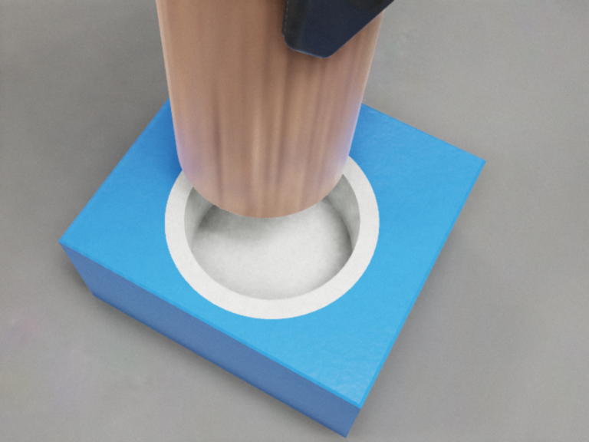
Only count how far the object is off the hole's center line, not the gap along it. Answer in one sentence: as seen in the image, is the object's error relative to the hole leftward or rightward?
Its error is leftward.

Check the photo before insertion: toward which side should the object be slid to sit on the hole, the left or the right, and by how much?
The right, 2.0 mm

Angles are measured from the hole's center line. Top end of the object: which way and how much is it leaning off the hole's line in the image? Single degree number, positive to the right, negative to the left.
3°

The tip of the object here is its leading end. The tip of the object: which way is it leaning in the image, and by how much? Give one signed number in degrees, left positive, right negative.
3°

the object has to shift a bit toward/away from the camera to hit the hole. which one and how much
toward, 17.2 mm

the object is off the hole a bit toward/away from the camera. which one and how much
away, 17.2 mm
